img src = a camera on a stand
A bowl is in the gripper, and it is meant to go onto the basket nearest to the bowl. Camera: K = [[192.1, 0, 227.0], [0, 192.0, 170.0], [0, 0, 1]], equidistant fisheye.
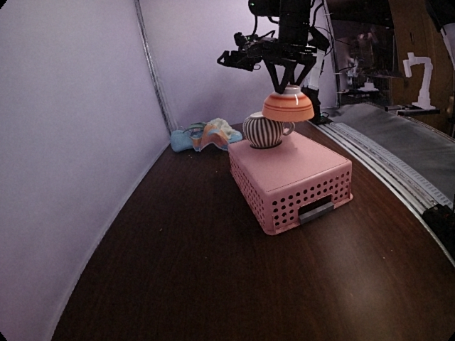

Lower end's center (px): (287, 113)
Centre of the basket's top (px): (280, 150)
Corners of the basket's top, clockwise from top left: (227, 144), (287, 127), (352, 161), (265, 194)
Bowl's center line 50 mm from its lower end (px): (287, 90)
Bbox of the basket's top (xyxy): [227, 127, 352, 194]
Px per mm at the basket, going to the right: 0.4
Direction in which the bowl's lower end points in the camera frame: [0.12, 0.82, 0.56]
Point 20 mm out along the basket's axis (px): (279, 142)
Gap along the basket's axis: 0.0803 m
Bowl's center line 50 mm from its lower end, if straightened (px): (284, 90)
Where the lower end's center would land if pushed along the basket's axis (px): (291, 146)
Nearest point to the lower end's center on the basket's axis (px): (276, 116)
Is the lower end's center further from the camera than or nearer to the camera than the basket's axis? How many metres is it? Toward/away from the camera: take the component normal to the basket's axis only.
Can't tell exactly from this view: probably between 0.0050 m nearer and 0.0180 m further. A closer look or another angle would help.
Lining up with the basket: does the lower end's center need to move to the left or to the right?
Left
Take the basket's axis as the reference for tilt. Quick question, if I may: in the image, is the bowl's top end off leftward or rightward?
It is off 6.5° rightward.
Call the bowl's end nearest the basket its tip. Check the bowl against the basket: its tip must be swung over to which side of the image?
Right
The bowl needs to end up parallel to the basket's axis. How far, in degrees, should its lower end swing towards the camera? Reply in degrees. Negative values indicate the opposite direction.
4.5
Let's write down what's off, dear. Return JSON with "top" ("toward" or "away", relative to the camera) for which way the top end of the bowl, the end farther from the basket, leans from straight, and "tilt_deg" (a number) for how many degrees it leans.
{"top": "toward", "tilt_deg": 4.5}
